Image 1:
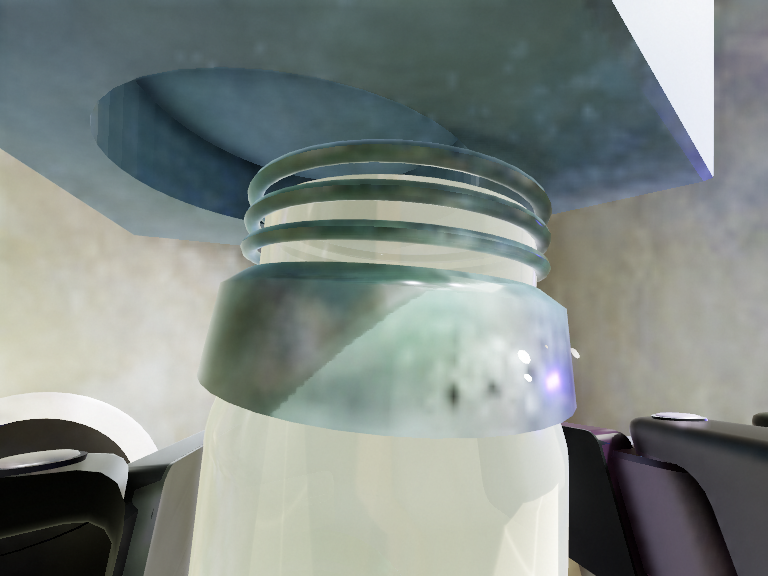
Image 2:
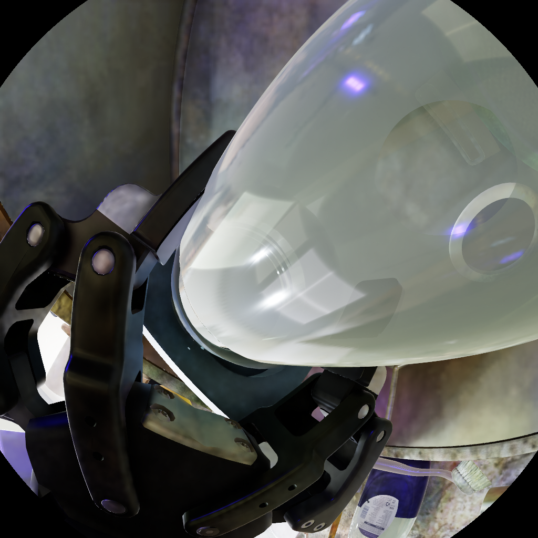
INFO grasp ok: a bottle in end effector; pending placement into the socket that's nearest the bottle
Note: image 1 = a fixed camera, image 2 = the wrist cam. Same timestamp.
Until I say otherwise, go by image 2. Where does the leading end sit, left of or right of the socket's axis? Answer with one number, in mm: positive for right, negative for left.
-16.1
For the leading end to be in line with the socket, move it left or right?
Right
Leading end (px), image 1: [395, 224]
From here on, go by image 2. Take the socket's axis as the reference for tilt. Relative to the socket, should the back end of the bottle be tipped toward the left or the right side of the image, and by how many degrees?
Toward the left side, 3 degrees
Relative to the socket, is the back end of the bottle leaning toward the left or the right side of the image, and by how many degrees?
Toward the right side, 3 degrees
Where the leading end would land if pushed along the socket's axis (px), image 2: [229, 296]
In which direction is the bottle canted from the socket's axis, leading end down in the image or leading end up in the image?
Up
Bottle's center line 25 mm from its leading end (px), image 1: [387, 330]
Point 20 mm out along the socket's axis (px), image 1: [316, 289]
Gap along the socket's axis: 4.2 mm
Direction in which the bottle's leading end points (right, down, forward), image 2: [-0.53, 0.30, 0.79]
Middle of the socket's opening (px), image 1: [318, 197]
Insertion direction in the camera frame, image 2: [-0.50, 0.40, 0.77]
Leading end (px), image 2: [232, 293]
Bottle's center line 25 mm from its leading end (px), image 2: [256, 281]
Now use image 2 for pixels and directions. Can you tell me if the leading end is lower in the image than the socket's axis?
No
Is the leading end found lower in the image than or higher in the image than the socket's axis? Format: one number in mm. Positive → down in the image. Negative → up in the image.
-8.0
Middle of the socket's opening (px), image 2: [256, 315]
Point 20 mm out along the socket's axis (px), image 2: [276, 305]
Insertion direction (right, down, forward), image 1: [0.02, -1.00, 0.01]
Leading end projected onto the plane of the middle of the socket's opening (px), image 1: [395, 206]
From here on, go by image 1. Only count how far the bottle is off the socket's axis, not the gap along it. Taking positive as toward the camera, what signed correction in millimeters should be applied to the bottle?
+3.3 mm
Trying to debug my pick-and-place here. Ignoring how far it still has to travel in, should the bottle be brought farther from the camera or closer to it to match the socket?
Closer
